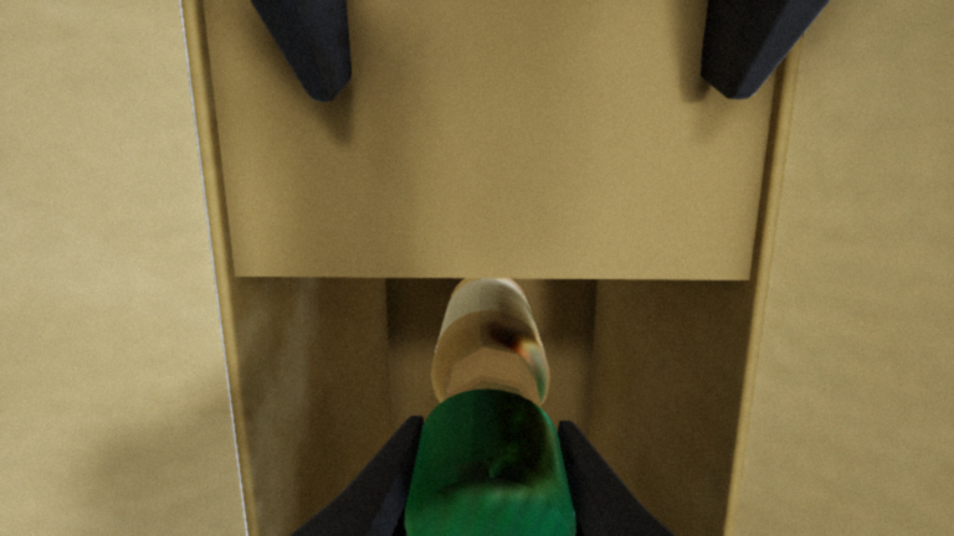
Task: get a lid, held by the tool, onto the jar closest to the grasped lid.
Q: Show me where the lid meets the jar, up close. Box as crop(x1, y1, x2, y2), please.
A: crop(400, 286, 650, 536)
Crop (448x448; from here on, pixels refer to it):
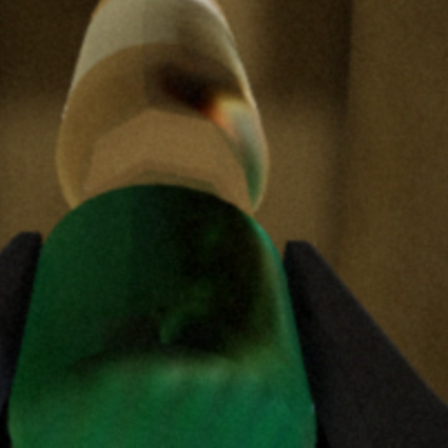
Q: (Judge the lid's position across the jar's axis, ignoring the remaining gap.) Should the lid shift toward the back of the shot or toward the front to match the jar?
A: Toward the back
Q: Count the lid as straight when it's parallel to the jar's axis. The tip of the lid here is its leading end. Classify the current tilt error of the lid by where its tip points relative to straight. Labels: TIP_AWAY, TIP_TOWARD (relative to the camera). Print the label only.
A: TIP_TOWARD
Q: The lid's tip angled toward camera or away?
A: toward
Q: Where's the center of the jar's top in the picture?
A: x=163, y=246
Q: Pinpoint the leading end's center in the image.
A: x=160, y=287
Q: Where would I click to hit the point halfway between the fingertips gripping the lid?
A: x=162, y=272
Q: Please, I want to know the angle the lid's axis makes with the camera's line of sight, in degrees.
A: 42 deg
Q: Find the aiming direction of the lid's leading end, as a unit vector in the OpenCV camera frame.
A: [0.04, -0.35, 0.94]
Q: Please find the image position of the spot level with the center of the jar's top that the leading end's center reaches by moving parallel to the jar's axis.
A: x=161, y=235
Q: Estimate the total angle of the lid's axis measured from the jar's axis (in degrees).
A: 8 deg
